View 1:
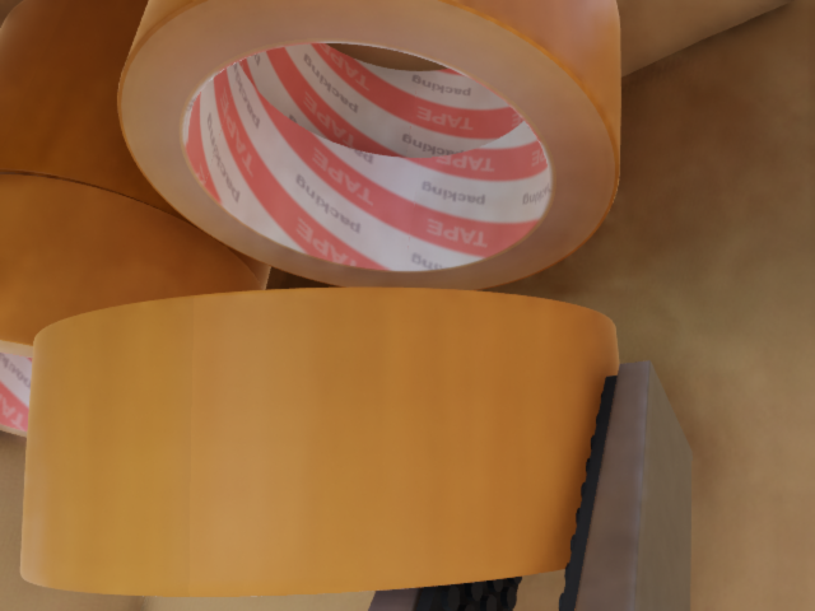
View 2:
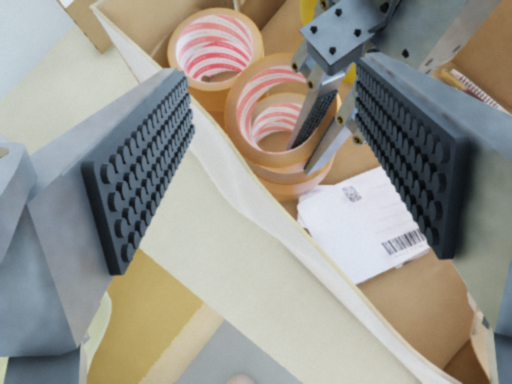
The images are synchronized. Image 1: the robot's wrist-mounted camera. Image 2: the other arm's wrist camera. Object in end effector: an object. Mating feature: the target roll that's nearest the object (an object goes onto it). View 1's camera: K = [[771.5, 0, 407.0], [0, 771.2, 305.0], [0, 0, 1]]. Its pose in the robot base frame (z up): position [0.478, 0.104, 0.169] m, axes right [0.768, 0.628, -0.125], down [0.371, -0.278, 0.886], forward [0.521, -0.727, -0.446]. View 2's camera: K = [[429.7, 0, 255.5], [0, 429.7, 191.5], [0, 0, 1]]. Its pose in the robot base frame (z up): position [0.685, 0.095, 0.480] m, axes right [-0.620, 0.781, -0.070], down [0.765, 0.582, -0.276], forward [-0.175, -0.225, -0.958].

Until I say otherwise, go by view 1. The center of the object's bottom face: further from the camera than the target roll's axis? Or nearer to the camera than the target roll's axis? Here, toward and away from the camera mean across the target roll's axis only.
nearer

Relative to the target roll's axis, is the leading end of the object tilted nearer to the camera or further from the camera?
nearer

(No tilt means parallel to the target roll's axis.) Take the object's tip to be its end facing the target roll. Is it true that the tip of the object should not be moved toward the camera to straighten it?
Yes

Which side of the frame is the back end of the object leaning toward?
Right
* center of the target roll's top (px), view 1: (367, 180)
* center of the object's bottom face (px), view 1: (335, 347)
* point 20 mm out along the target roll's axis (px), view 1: (351, 263)
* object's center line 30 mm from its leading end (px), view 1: (338, 515)
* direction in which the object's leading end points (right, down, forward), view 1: [-0.04, -0.98, 0.20]
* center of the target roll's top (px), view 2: (287, 137)
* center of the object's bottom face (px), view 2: (288, 120)
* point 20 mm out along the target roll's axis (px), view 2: (287, 128)
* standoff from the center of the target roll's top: 39 mm
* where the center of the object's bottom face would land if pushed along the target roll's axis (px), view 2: (288, 136)
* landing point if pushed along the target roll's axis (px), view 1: (366, 176)
